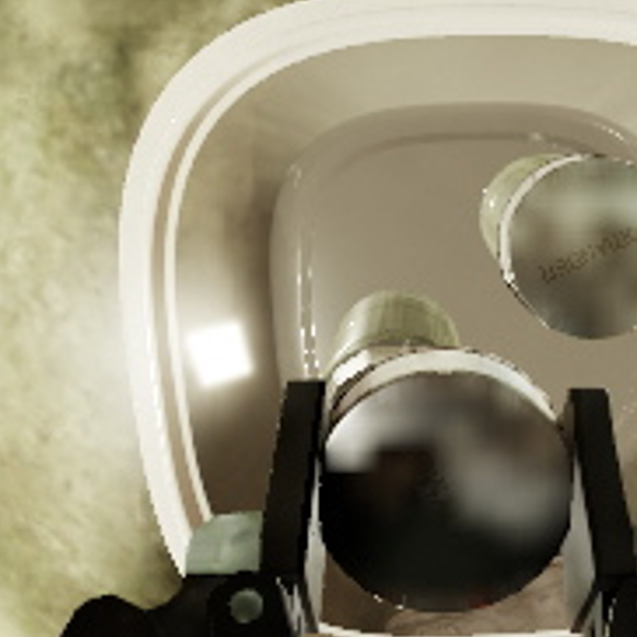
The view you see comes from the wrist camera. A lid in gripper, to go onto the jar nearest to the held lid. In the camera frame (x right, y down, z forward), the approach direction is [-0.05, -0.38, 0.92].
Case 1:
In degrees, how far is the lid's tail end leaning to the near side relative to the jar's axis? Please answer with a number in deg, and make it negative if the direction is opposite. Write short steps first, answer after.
Leading end at (442, 468)
10 mm back along its center line: (443, 490)
If it were straight, that would be at (444, 491)
The difference has a component of 1.5 px to the near side
At about 5.52 px/mm, that's 1.5 / 5.52 = 0.3 mm
Its tail end leans asin(0.3 / 10) = 2° that way, so its leading end points to the far side
Final answer: 2
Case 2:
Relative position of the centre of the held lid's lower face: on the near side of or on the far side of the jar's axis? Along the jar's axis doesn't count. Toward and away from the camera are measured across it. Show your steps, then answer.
Leading end at (442, 468), jar at (392, 430)
Gap along the axis ≈ 57.2 mm
Pushed straight on, it lands at (434, 378)
Its miss has a component of 50.8 px to the near side
Scale that way ≈ 3.91 px/mm
Offset = 50.8 / 3.91 = 13.0 mm
Final answer: Near side
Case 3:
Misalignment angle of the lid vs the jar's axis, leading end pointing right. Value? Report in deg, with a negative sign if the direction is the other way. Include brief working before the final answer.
Leading end at (442, 468)
10 mm back along its center line: (443, 490)
If it were straight, that would be at (444, 491)
The difference has a component of 1.1 px left
At about 6.02 px/mm, that's 1.1 / 6.02 = 0.2 mm
Its tail end leans asin(0.2 / 10) = 1° that way, so its leading end points right
Final answer: 1
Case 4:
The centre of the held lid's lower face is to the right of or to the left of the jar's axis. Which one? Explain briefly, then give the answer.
Leading end at (442, 468), jar at (392, 430)
Gap along the axis ≈ 57.2 mm
Pushed straight on, it lands at (434, 378)
Its miss has a component of 42.5 px right
Scale that way ≈ 4.11 px/mm
Offset = 42.5 / 4.11 = 10.3 mm
Final answer: Right
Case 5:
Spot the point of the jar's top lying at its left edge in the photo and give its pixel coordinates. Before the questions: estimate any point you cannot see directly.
(315, 431)
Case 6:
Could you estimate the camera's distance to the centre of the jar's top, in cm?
20.7 cm
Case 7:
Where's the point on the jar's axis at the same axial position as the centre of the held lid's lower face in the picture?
(386, 535)
